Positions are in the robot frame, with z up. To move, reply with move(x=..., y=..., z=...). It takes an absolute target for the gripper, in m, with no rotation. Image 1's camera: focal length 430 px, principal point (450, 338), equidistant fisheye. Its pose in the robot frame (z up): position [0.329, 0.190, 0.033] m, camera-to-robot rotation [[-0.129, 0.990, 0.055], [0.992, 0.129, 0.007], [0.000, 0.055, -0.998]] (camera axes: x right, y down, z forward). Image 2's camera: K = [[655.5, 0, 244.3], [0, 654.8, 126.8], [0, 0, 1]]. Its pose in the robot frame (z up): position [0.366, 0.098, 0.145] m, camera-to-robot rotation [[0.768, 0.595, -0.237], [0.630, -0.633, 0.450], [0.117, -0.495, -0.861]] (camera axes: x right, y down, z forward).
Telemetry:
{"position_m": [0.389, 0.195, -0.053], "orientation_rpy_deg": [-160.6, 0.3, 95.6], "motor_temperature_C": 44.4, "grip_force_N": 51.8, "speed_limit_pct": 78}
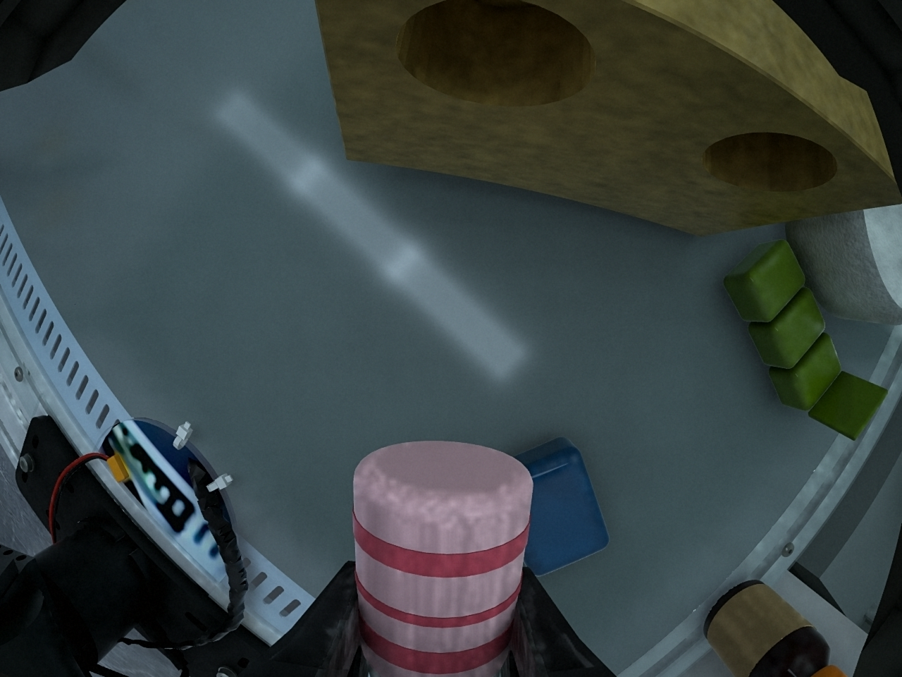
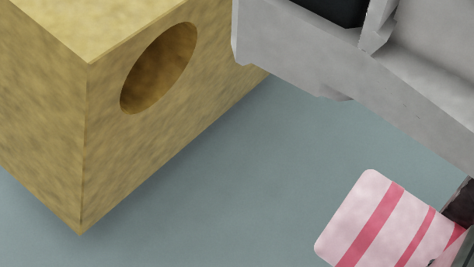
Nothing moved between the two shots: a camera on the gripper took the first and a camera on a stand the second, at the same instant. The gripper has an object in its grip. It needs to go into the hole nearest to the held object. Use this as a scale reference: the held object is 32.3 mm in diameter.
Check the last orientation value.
[-160.6, 0.3, 95.6]
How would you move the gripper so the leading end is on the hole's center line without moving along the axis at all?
move(x=0.389, y=0.195, z=-0.053)
